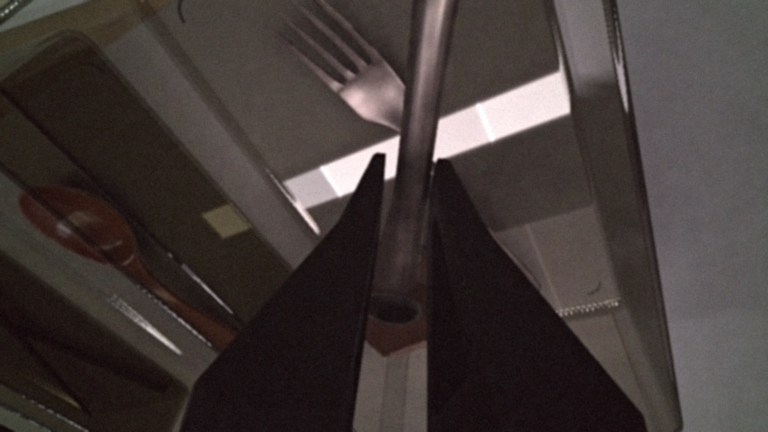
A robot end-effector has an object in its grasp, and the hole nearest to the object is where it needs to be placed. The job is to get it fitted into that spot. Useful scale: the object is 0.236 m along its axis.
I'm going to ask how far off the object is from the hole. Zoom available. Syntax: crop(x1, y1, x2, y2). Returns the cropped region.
crop(280, 170, 490, 380)
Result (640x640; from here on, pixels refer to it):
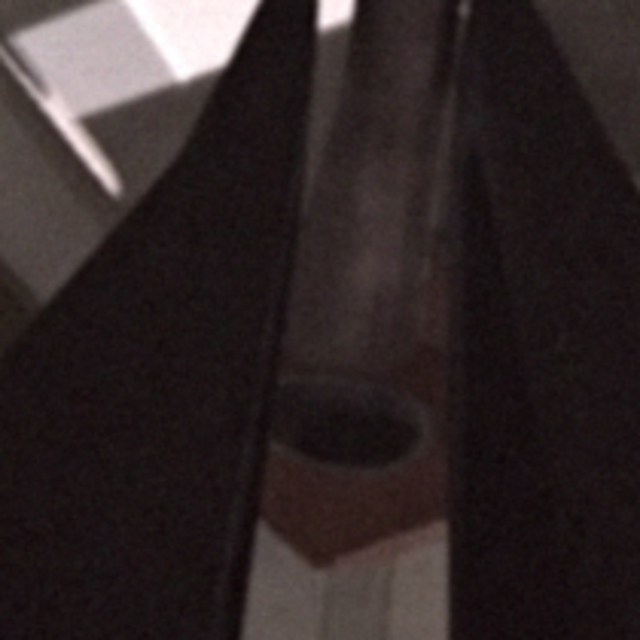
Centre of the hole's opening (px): (337, 423)
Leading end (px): (340, 367)
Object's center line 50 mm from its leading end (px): (374, 103)
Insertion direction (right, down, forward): [0.14, 0.31, 0.94]
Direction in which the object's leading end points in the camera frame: [-0.05, 0.65, 0.76]
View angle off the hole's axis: 9.4°
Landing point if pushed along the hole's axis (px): (345, 373)

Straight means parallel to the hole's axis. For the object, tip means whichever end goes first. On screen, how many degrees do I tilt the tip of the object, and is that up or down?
22.1°, up

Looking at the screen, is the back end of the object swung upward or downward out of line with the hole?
upward

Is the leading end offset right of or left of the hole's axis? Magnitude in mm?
Right, 1 mm

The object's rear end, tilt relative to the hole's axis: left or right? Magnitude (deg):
Right, 10.3°

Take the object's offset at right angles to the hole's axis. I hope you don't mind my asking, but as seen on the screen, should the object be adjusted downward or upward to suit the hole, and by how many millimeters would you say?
Downward, 6 mm
